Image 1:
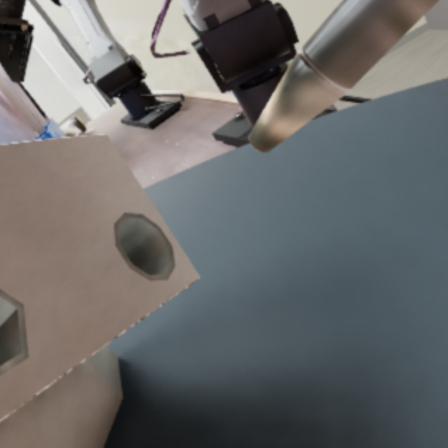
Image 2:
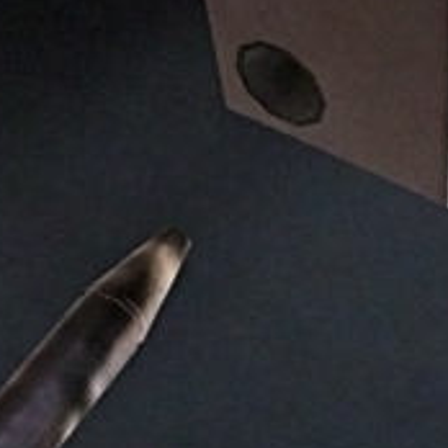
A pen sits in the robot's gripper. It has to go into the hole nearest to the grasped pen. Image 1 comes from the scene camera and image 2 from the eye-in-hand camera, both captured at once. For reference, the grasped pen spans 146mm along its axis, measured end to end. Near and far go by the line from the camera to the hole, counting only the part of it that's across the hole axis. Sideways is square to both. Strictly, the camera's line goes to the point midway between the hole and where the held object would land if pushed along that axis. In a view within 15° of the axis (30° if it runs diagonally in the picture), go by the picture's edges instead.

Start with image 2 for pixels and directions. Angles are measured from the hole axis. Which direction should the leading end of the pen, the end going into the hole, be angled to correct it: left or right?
right
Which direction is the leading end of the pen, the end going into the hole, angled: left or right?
left
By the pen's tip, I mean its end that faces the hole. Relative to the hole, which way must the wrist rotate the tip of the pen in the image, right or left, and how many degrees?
Right, 1.5 degrees
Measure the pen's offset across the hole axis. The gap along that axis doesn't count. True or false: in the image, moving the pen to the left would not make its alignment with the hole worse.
True
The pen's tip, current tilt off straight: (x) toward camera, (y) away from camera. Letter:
y
